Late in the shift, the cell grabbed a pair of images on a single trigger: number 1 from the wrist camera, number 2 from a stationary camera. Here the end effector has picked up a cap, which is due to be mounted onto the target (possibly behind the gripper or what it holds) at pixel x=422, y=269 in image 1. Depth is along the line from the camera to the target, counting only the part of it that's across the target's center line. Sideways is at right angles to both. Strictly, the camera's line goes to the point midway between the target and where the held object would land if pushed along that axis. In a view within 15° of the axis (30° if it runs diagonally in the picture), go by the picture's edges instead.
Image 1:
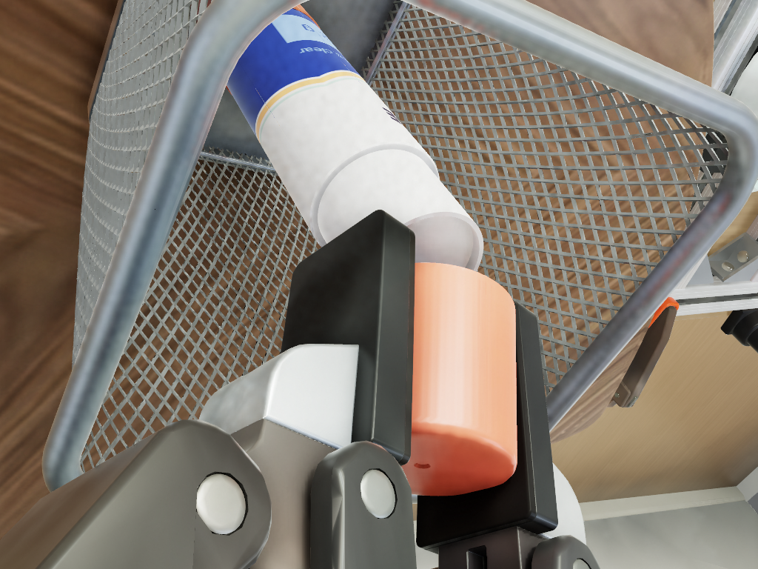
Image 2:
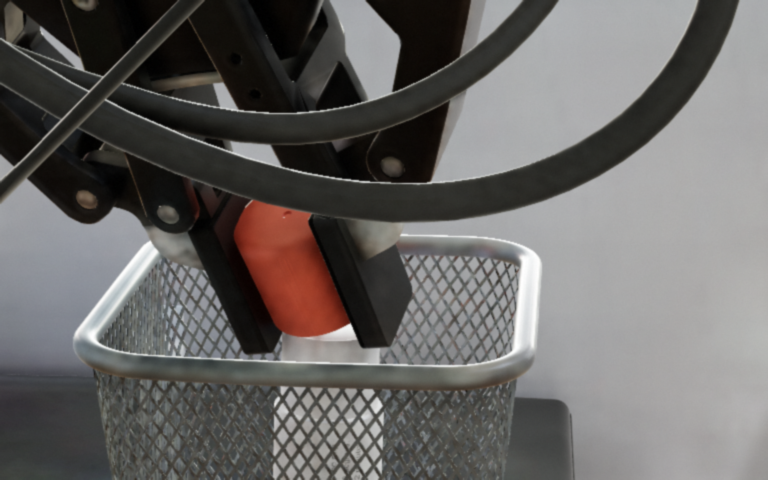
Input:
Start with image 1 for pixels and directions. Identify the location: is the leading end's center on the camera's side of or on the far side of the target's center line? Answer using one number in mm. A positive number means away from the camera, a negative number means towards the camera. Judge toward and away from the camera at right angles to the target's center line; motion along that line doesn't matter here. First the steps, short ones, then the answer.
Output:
Image 1: leading end at (430, 310), target at (422, 269)
Image 2: leading end at (325, 297), target at (331, 326)
Let g be the gap along the axis, d the offset away from image 1's camera, and s the offset to the right in image 1
s ≈ -2.8 mm
In image 1 it looks 6.1 mm out along the axis: 0.76 g + 0.65 d + 0.01 s = 6.1
In image 2 it looks 6.5 mm out along the axis: 0.95 g - 0.2 d + 0.22 s = 6.5
Solving: g = 7.6 mm, d = 0.5 mm
So: +0.5
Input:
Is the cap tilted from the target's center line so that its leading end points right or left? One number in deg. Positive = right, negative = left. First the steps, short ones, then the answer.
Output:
Leading end at (430, 310)
20 mm back along its center line: (424, 427)
If it were straight, that would be at (493, 403)
The difference has a component of 71.1 px left
At about 6.97 px/mm, that's 71.1 / 6.97 = 10.2 mm
Its back end leans asin(10.2 / 20) = 31° that way, so its leading end points right
So: +31
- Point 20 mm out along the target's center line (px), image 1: (481, 353)
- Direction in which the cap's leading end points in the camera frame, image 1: [0.09, -0.83, 0.56]
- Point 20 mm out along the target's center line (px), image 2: (333, 243)
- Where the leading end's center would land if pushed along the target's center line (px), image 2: (325, 328)
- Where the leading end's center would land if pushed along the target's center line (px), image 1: (410, 280)
